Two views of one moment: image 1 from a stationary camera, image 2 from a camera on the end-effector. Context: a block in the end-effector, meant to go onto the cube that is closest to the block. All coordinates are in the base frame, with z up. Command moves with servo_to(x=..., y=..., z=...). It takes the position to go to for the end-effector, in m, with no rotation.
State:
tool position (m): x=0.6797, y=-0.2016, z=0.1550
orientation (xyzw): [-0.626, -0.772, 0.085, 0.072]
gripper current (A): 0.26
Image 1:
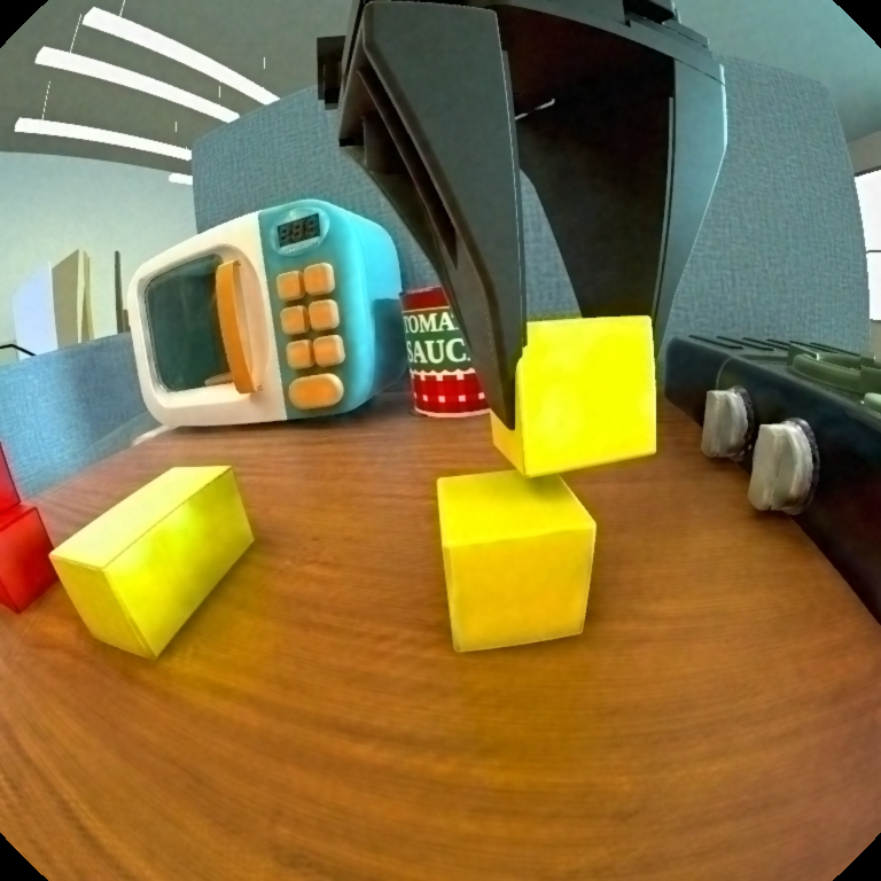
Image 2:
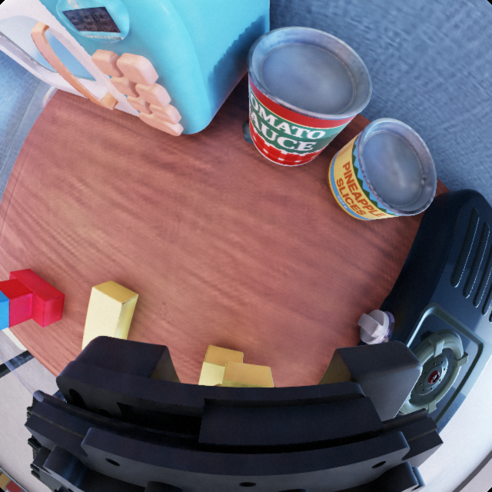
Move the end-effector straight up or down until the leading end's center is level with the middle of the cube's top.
servo_to(x=0.6797, y=-0.2016, z=0.1497)
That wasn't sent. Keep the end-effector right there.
servo_to(x=0.6797, y=-0.2016, z=0.1550)
